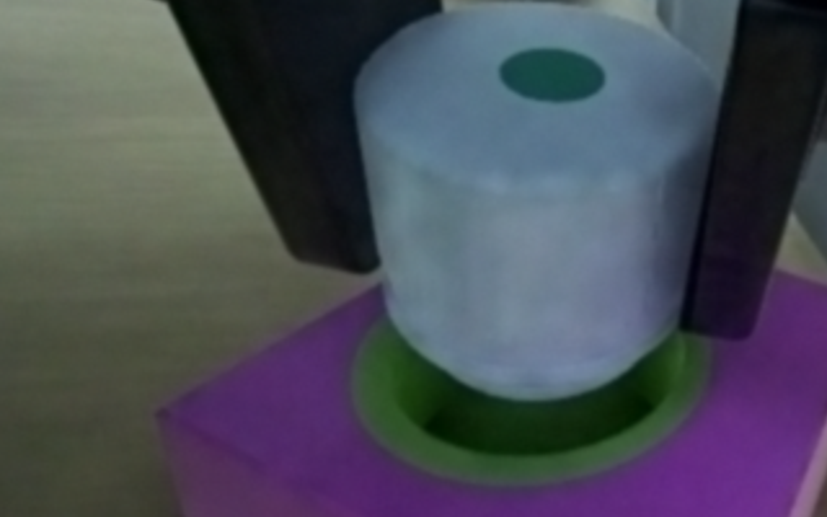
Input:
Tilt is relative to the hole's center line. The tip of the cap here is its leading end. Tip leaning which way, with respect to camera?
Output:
Away from the camera.
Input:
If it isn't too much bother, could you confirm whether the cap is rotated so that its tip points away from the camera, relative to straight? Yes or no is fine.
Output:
Yes
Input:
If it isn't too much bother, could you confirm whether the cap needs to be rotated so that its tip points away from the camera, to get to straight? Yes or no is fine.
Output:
No
